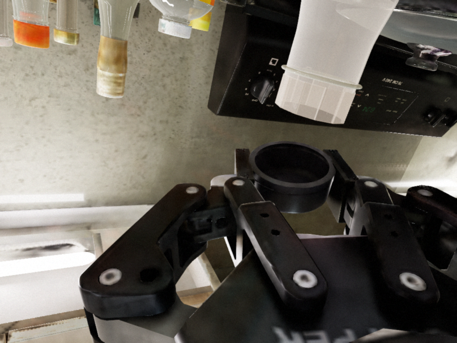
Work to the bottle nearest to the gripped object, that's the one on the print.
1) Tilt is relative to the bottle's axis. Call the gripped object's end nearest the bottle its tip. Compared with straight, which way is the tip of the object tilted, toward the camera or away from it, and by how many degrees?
Toward the camera, 14°
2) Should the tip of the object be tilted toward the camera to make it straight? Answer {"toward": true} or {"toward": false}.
{"toward": false}
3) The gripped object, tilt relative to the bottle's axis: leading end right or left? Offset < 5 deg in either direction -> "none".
Left
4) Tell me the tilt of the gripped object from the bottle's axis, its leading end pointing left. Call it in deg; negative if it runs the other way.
9
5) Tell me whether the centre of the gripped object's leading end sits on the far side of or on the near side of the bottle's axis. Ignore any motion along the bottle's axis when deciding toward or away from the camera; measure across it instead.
Near side
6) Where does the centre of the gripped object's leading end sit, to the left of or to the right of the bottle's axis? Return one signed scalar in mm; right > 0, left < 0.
-0.4
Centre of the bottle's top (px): [309, 111]
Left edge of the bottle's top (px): [275, 101]
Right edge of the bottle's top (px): [344, 121]
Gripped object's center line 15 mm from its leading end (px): [287, 186]
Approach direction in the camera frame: [0.23, -0.89, -0.40]
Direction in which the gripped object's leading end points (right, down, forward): [0.01, -0.82, -0.57]
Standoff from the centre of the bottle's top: 21.9 mm
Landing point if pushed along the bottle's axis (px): [306, 117]
